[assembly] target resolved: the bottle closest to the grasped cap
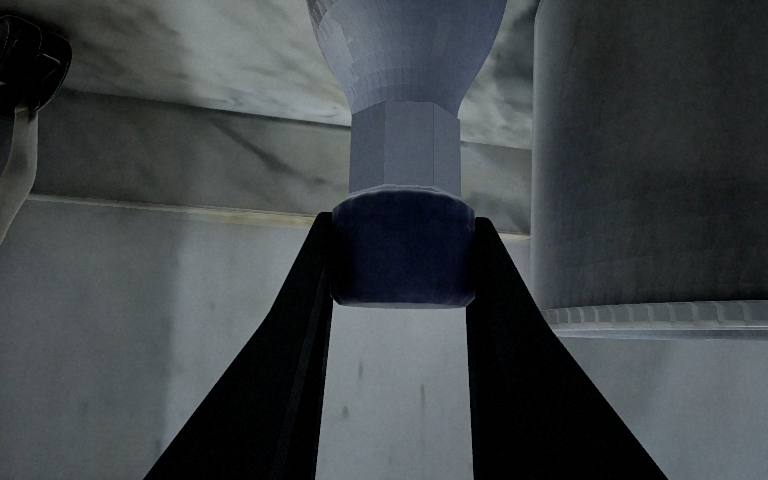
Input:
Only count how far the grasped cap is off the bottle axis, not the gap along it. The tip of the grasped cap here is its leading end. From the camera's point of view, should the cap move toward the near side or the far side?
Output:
Toward the far side.
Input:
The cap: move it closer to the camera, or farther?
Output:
Farther
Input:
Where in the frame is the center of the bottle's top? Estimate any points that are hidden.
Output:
(402, 202)
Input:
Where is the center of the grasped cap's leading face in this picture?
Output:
(403, 207)
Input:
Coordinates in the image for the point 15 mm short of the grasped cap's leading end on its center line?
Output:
(402, 268)
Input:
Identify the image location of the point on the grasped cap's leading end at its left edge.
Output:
(335, 206)
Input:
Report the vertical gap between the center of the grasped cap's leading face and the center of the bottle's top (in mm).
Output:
2
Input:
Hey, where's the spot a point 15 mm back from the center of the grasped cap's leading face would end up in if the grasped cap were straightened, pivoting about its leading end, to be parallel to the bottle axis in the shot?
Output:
(402, 267)
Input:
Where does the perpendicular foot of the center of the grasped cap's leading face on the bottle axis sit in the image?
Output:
(402, 211)
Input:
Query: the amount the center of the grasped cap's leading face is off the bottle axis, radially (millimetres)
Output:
4
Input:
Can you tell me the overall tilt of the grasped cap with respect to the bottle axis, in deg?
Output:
1
